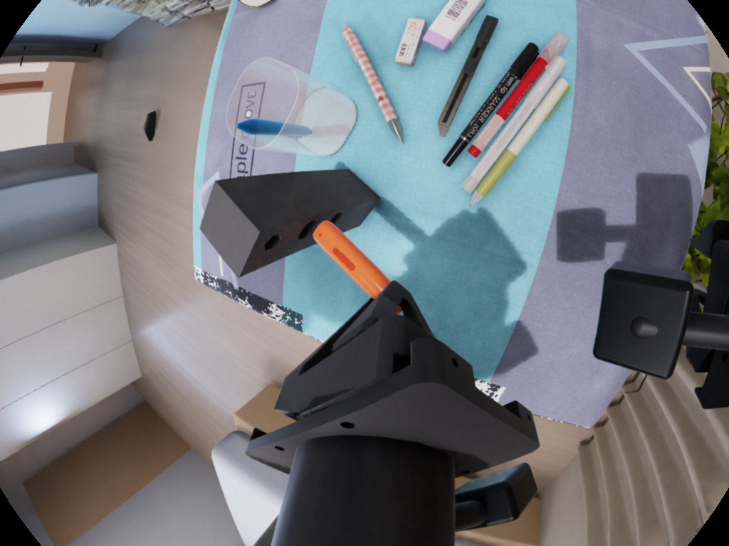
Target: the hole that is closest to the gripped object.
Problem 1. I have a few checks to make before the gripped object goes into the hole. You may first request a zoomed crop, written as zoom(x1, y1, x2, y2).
zoom(270, 170, 380, 280)
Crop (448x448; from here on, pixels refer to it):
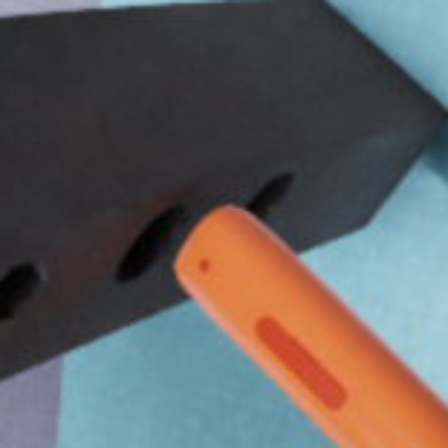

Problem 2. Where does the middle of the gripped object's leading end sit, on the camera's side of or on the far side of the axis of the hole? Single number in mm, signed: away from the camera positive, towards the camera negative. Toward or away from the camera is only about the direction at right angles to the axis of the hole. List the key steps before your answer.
Leading end at (202, 235), hole at (153, 243)
Gap along the axis ≈ 6.0 mm
Pushed straight in, it lands at (176, 210)
Its miss has a component of 7.3 px towards the camera
Scale that way ≈ 2.14 px/mm
Offset = 7.3 / 2.14 = 3.4 mm
=> -3.4

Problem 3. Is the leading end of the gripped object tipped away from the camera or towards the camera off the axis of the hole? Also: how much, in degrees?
Away, 5°
